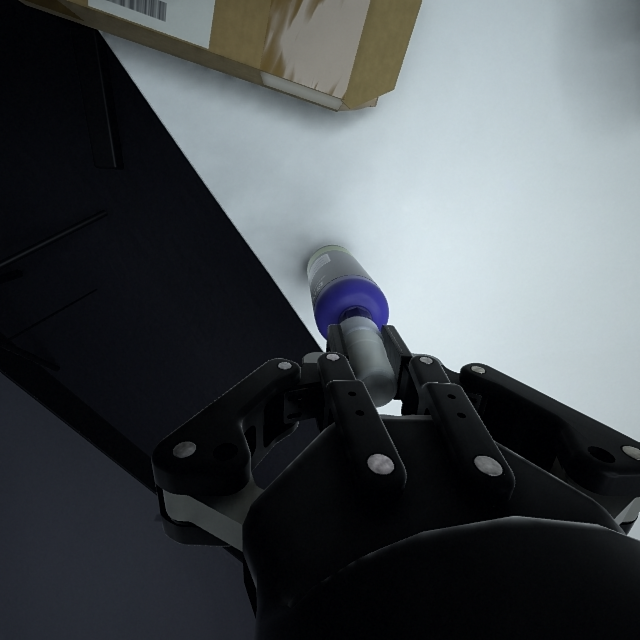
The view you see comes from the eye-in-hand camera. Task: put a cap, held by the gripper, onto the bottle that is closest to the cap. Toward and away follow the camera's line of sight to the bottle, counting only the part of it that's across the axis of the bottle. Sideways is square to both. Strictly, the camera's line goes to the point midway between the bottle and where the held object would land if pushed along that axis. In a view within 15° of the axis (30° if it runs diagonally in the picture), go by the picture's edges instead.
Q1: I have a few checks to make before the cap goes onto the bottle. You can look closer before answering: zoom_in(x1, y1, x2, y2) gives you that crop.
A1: zoom_in(280, 270, 420, 410)
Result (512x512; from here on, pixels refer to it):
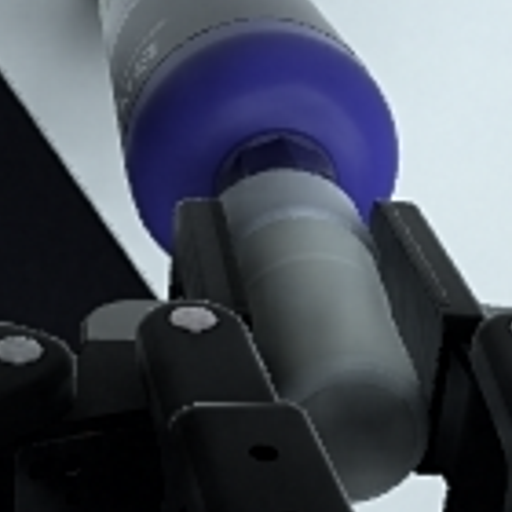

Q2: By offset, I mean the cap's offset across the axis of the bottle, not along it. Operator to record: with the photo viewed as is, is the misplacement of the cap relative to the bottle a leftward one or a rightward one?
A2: Leftward

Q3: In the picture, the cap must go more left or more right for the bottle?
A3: More right

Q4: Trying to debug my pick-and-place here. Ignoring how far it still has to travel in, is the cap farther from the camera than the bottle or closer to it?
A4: Closer

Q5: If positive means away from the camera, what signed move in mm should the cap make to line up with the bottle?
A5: +4.1 mm

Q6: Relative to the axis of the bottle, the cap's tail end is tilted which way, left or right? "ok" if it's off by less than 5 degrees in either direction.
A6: ok

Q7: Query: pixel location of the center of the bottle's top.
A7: (287, 216)

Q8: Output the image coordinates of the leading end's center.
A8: (279, 246)

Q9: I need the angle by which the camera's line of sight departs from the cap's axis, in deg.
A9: 26.0

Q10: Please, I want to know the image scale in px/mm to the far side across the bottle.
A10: 5.5

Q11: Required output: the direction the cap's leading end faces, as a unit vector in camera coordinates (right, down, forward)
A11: [-0.05, -0.37, 0.93]

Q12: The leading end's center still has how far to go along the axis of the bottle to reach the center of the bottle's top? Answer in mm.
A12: 16.6 mm

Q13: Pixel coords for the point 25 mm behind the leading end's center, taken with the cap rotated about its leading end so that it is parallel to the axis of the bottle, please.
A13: (313, 328)

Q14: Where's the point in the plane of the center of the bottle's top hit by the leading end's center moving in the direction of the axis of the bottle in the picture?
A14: (261, 202)
